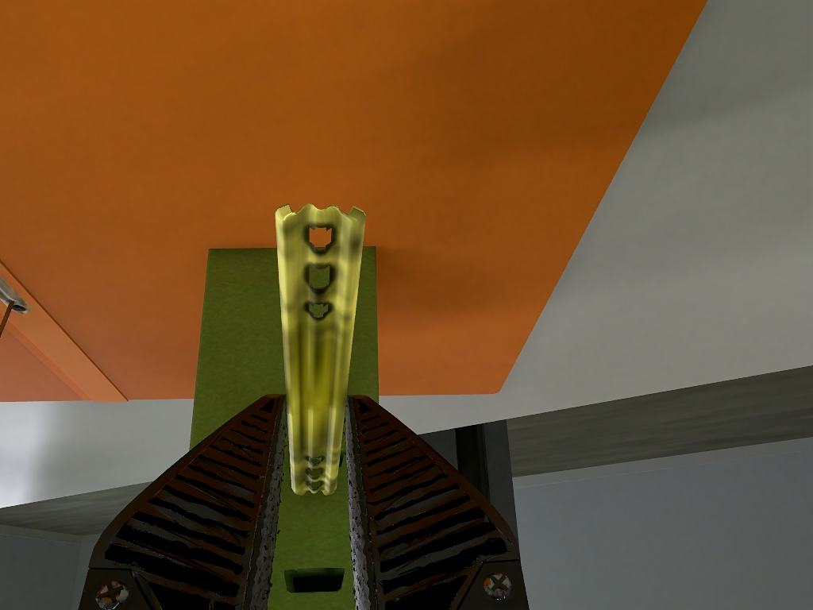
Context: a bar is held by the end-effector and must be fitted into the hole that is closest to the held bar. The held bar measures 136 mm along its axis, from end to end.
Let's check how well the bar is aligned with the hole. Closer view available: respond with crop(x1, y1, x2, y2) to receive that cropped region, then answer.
crop(220, 420, 410, 610)
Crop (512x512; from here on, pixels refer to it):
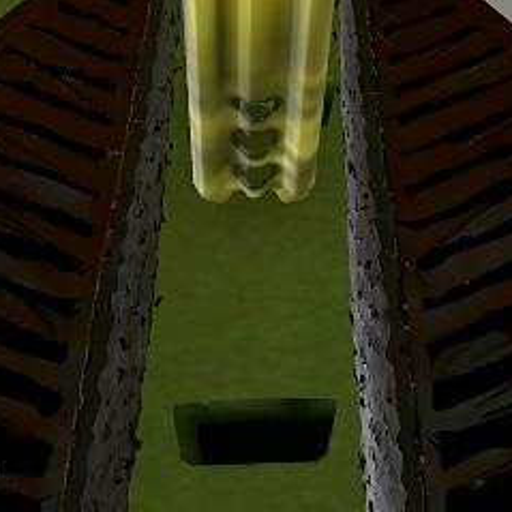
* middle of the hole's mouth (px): (260, 103)
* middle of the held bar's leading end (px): (254, 194)
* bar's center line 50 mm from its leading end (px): (258, 28)
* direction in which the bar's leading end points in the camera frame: [-0.12, 0.53, 0.84]
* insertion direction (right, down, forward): [-0.03, 0.43, 0.90]

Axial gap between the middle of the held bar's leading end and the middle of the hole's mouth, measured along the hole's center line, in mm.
Hard to tell from nearly end-on: probably 0 to 24 mm. A side view would help.
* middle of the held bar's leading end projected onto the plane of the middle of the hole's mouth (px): (260, 209)

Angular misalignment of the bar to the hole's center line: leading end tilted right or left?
left

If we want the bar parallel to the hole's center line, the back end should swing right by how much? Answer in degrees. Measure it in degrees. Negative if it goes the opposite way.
-5

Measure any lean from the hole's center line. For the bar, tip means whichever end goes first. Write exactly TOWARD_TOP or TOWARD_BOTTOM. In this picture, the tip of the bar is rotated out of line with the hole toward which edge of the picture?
TOWARD_BOTTOM

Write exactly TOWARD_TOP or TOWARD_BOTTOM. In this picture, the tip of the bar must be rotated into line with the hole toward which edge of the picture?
TOWARD_TOP

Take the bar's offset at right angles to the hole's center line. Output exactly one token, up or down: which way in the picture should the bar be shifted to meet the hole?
up

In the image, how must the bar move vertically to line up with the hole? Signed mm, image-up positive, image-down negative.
+12.5 mm
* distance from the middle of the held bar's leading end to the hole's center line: 12.5 mm
